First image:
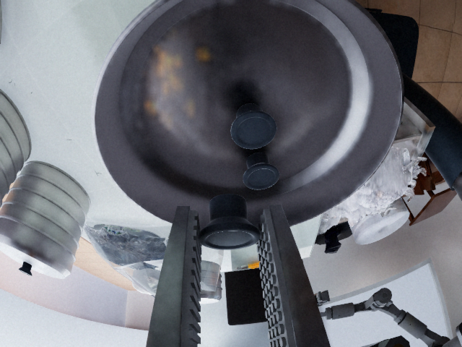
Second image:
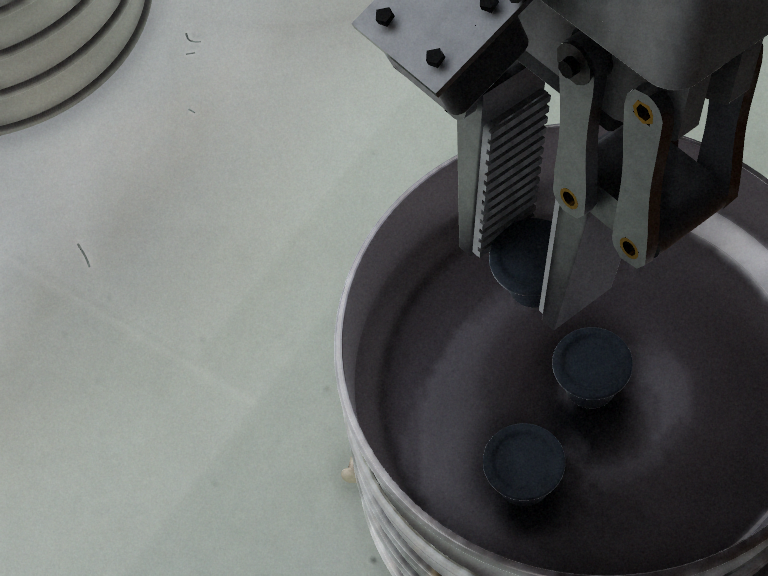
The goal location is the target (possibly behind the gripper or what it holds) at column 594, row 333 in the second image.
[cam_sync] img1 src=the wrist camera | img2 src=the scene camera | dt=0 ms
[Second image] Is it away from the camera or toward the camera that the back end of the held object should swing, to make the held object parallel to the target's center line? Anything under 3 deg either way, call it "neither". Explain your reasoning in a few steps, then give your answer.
Leading end at (535, 283)
10 mm back along its center line: (533, 266)
If it were straight, that would be at (536, 265)
The difference has a component of 1.1 px toward the camera
At about 2.98 px/mm, that's 1.1 / 2.98 = 0.4 mm
Its back end leans asin(0.4 / 10) = 2° that way, so its leading end points away from the camera
So: neither

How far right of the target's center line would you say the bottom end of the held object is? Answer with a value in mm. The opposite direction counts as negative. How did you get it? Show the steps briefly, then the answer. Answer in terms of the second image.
Leading end at (535, 283), target at (594, 333)
Gap along the axis ≈ 17.8 mm
Pushed straight in, it lands at (535, 314)
Its miss has a component of 60.2 px left
Scale that way ≈ 3.36 px/mm
Offset = 60.2 / 3.36 = 17.9 mm
So: -17.9

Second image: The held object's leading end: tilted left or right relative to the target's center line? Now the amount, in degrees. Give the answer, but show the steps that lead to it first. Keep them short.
Leading end at (535, 283)
10 mm back along its center line: (533, 266)
If it were straight, that would be at (536, 265)
The difference has a component of 2.1 px left
At about 3.52 px/mm, that's 2.1 / 3.52 = 0.6 mm
Its back end leans asin(0.6 / 10) = 3° that way, so its leading end points right
So: right, 3 deg

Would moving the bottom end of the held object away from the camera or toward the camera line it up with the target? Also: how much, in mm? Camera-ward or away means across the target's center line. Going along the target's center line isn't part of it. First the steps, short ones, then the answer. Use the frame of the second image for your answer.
The second image: leading end at (535, 283), target at (594, 333)
The first image: leading end at (227, 203), target at (262, 160)
Let g be the gap along the axis, d the offset away from the second image's camera, and s the offset to the right in the second image
s ≈ -17.9 mm
In the second image it looks 12.8 mm out along the axis: 0.49 g + 0.87 d + 0.03 s = 12.8
In the first image it looks 14.6 mm out along the axis: 0.71 g - 0.63 d - 0.29 s = 14.6
Solving: g = 17.9 mm, d = 5.2 mm
So: toward, 5.2 mm
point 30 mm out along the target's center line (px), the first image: (275, 215)
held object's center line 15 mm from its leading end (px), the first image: (229, 236)
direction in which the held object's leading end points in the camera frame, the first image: [-0.05, -0.78, 0.62]
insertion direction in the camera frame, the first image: [-0.07, -0.74, 0.67]
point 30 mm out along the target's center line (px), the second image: (599, 281)
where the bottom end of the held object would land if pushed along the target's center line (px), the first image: (225, 173)
